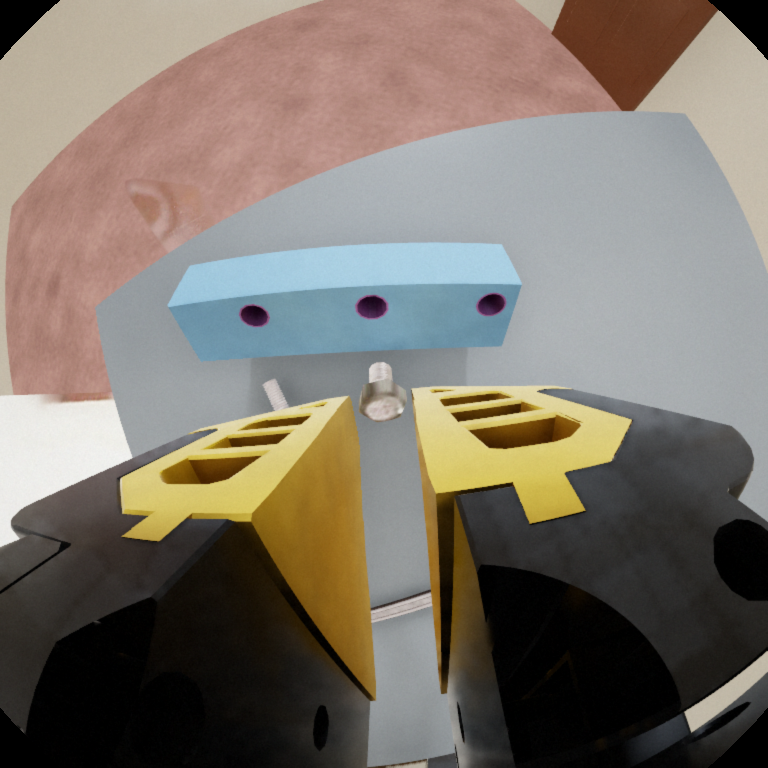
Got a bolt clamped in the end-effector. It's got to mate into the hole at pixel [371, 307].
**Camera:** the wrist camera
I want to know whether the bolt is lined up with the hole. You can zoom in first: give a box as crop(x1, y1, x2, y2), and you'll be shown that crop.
crop(280, 270, 480, 470)
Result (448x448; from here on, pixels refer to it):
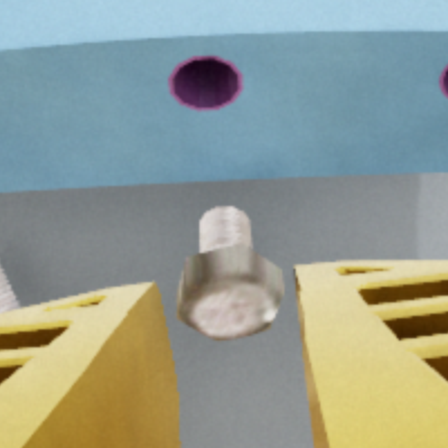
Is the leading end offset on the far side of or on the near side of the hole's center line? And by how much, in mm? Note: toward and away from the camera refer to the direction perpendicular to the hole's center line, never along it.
18 mm to the far side
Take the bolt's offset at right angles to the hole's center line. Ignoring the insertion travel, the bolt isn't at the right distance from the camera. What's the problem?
It's too far from the camera.
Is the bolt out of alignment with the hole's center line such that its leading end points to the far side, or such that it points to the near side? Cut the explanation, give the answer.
Far side
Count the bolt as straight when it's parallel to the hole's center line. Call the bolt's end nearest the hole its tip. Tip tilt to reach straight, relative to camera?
10° toward the camera.
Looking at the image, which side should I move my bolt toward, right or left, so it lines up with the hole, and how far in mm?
Left, 2 mm
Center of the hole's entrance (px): x=205, y=84
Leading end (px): x=224, y=226
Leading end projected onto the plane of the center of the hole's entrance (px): x=223, y=195
